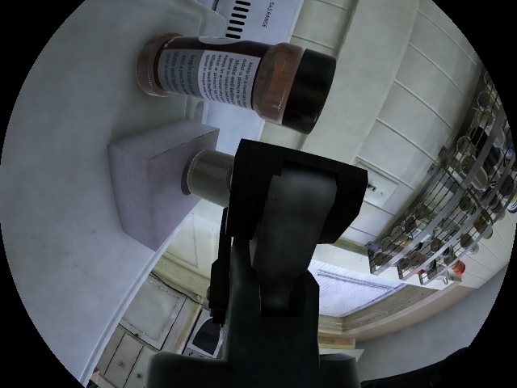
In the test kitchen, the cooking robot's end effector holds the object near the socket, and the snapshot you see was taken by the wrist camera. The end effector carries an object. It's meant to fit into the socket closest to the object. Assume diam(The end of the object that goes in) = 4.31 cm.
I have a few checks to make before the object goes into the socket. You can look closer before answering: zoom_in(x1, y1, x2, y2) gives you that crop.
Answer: zoom_in(160, 120, 260, 220)
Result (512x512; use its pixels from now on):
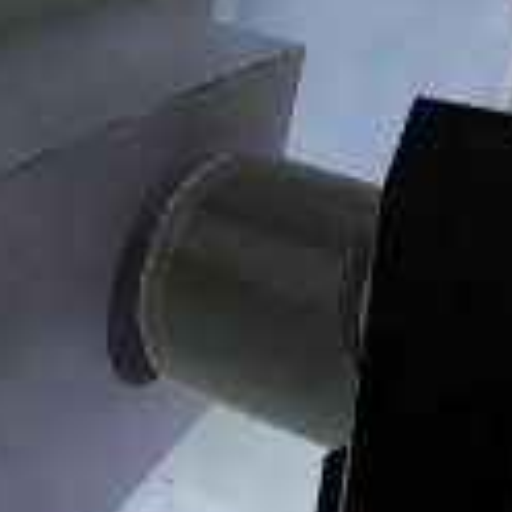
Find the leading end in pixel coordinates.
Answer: [203, 264]
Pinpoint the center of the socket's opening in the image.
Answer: [177, 266]
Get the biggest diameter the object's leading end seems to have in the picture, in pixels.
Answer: 228 px
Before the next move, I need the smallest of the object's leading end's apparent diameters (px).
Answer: 113 px
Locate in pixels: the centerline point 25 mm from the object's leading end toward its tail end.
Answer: [327, 307]
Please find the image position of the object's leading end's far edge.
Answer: [250, 282]
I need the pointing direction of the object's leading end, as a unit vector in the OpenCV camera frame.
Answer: [-0.93, -0.33, 0.17]
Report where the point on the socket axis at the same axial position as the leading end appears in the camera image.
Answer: [194, 273]
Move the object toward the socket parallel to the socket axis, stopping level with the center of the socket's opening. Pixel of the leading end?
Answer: [185, 257]
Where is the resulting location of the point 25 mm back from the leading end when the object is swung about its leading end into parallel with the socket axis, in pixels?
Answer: [332, 311]
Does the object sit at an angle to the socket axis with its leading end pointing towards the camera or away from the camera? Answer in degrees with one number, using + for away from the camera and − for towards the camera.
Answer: 8.3
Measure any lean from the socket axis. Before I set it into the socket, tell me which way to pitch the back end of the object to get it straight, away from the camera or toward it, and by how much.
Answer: Away from the camera by 8.3°
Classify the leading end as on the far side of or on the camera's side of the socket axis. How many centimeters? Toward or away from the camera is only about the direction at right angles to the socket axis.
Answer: Far side, 0.23 cm
